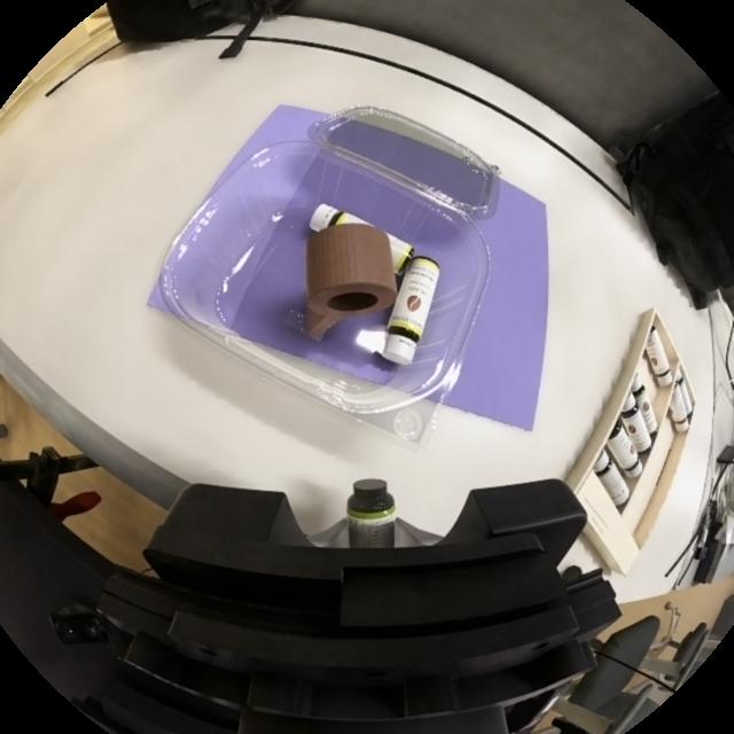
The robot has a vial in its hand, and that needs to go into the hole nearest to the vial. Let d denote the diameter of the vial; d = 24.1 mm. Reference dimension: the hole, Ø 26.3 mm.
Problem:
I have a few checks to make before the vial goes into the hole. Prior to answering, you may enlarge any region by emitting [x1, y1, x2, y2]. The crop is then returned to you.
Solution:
[150, 180, 540, 570]
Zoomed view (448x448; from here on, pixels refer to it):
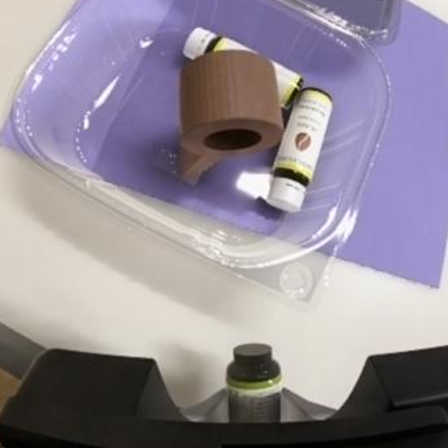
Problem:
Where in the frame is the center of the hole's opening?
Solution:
(232, 140)
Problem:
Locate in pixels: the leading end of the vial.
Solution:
(252, 349)
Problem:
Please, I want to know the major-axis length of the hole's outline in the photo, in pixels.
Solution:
59 px
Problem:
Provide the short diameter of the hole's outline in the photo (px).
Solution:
21 px
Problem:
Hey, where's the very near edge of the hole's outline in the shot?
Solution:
(231, 129)
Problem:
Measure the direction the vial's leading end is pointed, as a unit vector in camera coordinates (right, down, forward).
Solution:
[-0.03, -1.00, 0.05]
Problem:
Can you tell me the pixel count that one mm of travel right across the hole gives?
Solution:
2.3
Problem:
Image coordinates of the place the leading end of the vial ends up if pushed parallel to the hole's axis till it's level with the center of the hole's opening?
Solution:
(233, 140)
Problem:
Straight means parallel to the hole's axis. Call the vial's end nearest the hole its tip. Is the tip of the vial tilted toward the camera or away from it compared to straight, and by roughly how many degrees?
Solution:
Toward the camera, 6°
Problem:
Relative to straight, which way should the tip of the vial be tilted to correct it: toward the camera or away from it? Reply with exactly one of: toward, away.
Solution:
away
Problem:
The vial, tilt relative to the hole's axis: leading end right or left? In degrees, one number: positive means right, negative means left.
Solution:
3
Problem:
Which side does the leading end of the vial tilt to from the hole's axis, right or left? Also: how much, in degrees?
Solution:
right, 3°
